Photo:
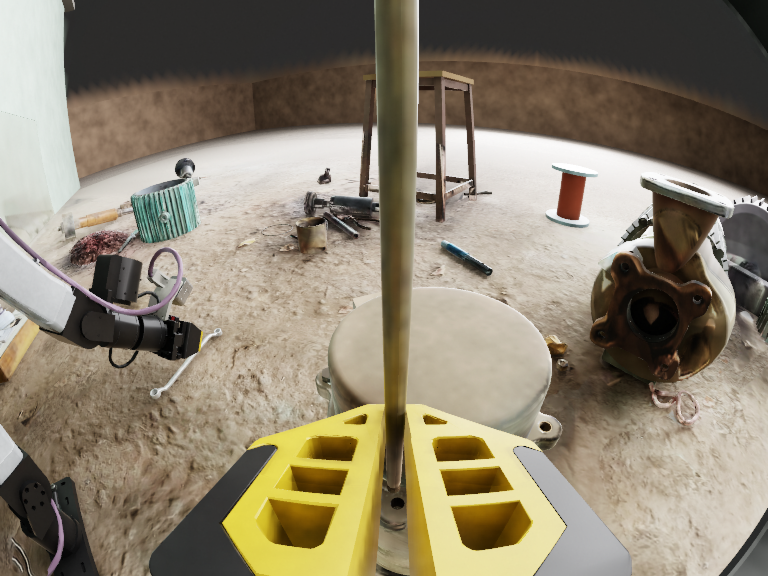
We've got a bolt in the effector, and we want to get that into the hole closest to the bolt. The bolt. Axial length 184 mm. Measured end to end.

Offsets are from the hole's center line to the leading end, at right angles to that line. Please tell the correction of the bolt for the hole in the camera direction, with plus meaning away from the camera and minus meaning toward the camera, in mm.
-4 mm
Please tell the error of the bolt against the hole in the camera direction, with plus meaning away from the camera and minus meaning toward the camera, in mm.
+4 mm
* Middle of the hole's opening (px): (397, 503)
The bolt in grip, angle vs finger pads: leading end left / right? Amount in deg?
0°
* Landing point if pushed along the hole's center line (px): (393, 496)
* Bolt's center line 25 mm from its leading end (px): (394, 466)
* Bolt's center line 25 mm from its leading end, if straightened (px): (393, 457)
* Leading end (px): (393, 487)
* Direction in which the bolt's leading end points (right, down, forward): [0.02, 0.78, 0.62]
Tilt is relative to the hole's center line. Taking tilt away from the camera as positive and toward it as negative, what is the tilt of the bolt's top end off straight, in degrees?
-8°
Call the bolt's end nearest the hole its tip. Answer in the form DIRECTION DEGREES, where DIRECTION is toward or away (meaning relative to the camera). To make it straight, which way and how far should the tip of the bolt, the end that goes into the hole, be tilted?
toward 8
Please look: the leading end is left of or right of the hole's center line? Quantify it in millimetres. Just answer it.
2 mm left
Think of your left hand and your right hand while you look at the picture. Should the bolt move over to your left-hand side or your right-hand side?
It should move over to the right-hand side.
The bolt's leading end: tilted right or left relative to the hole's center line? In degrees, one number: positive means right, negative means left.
0
